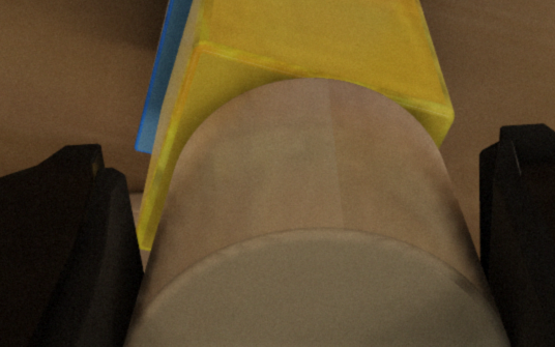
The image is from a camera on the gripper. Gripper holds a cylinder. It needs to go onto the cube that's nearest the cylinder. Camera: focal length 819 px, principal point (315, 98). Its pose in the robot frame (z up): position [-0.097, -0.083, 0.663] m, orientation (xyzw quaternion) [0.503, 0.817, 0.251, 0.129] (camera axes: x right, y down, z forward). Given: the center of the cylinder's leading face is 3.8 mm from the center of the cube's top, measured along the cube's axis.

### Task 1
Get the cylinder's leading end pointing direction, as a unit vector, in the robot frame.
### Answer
[0.16, 0.10, -0.98]
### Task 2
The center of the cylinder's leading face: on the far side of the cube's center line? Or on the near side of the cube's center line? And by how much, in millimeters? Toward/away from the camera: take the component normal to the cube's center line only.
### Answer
Near side, 0.1 mm
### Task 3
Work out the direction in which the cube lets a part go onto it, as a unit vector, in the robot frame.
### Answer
[0.00, 0.00, -1.00]
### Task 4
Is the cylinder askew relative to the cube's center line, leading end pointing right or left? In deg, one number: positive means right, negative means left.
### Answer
1
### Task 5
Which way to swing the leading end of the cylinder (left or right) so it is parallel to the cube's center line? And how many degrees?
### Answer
Left, 1°
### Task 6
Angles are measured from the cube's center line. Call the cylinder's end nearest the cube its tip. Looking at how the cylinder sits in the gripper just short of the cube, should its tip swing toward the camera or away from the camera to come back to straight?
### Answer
Its tip should swing 11° toward the camera.
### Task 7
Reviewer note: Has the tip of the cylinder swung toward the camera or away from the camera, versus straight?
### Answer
The tip has swung 11° away from the camera.
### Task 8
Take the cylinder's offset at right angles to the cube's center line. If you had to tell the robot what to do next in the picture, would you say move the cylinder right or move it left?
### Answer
I'd say move it left.
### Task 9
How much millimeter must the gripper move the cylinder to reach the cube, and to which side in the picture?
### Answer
2.4 mm to the left
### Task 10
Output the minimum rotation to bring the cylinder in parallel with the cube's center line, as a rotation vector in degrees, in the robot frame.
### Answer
[-6, 9, 0]
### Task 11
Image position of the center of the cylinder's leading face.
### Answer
(310, 205)
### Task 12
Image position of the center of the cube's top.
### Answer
(288, 185)
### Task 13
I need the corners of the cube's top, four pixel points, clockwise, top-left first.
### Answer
(192, 39), (462, 113), (363, 301), (129, 251)
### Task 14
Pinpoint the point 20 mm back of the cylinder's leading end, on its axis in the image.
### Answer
(315, 322)
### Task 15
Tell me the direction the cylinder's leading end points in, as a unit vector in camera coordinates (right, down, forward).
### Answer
[-0.03, -0.37, 0.93]
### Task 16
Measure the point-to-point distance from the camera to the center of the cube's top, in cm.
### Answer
9.2 cm
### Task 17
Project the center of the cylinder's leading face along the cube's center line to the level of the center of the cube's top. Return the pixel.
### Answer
(309, 183)
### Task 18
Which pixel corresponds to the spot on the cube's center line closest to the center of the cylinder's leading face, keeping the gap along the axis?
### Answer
(288, 207)
